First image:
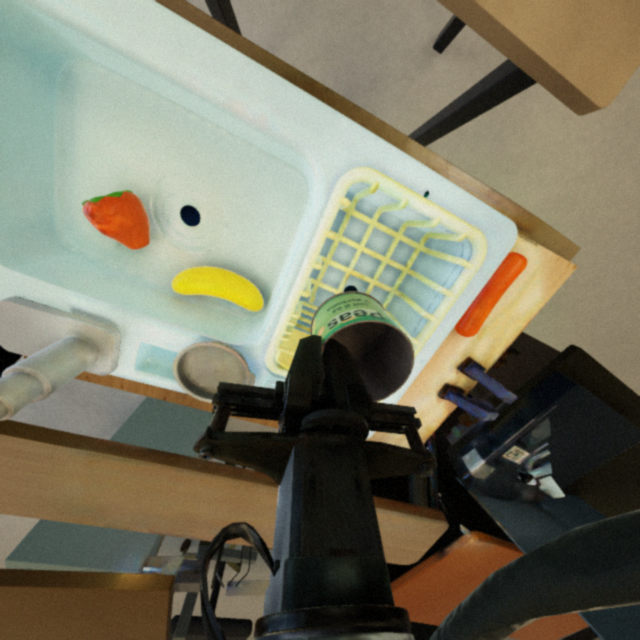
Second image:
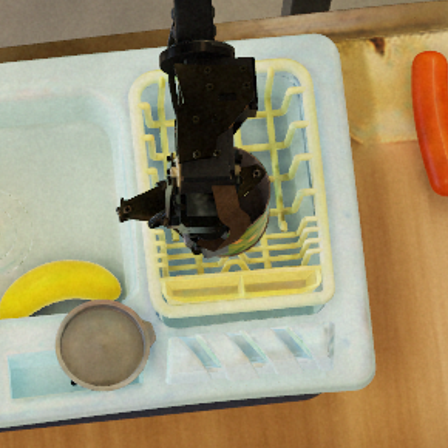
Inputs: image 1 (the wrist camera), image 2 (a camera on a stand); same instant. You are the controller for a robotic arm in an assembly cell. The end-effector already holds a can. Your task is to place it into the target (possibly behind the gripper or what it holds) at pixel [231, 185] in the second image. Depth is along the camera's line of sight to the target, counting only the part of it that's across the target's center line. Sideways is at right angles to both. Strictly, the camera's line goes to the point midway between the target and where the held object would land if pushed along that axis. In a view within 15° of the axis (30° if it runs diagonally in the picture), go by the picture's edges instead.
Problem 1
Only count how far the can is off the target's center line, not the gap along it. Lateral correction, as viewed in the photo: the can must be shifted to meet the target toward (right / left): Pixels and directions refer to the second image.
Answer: Right

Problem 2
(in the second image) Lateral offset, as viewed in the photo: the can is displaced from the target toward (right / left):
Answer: Left

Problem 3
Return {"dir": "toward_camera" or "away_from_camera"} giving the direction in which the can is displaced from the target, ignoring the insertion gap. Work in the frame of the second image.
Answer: {"dir": "toward_camera"}
